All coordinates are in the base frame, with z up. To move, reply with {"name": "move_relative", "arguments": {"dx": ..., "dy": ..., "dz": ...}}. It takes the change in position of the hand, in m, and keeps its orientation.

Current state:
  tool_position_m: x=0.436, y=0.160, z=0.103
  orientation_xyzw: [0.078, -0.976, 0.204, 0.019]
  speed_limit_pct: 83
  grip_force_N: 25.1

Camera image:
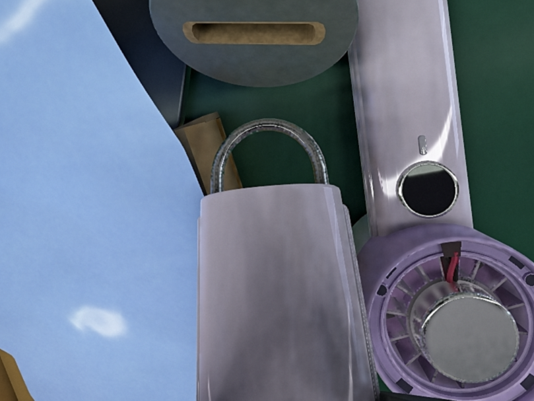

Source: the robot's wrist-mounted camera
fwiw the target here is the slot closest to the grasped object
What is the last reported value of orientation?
[0.078, -0.976, 0.204, 0.019]

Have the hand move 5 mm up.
{"name": "move_relative", "arguments": {"dx": 0.000, "dy": 0.000, "dz": 0.005}}
